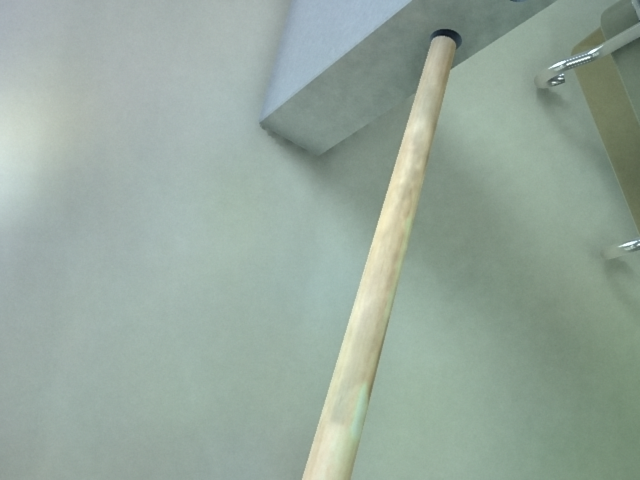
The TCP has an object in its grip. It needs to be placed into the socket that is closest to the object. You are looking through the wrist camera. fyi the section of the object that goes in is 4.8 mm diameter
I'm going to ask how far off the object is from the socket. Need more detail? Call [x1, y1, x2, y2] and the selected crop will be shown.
[310, 0, 530, 220]
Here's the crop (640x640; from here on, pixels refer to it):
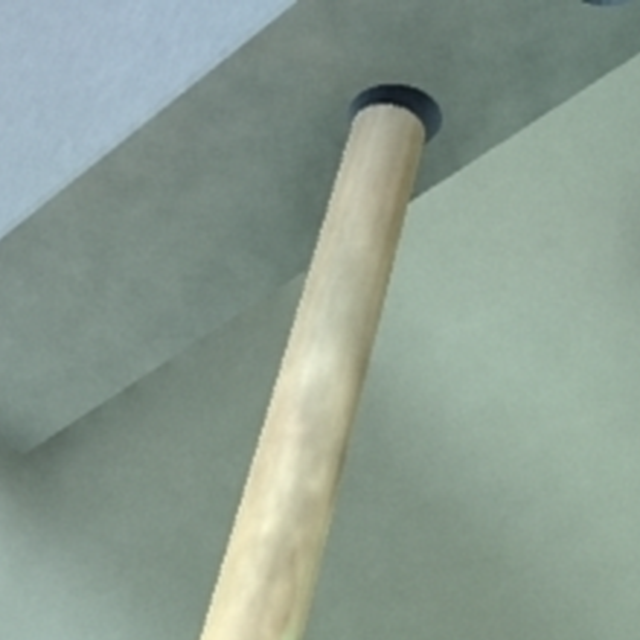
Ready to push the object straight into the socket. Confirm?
Not yet. Swing the object's rear end 6° right and 9° to the near side, pivoting on its leading end. Move the object 2.2 mm to the far side. Then guide it straight in.
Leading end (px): (390, 124)
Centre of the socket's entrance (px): (394, 117)
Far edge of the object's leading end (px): (388, 145)
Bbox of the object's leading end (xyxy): [354, 102, 426, 146]
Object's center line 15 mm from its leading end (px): (330, 347)
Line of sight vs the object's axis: 56°
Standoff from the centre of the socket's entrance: 2.6 mm
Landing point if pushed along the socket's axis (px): (395, 91)
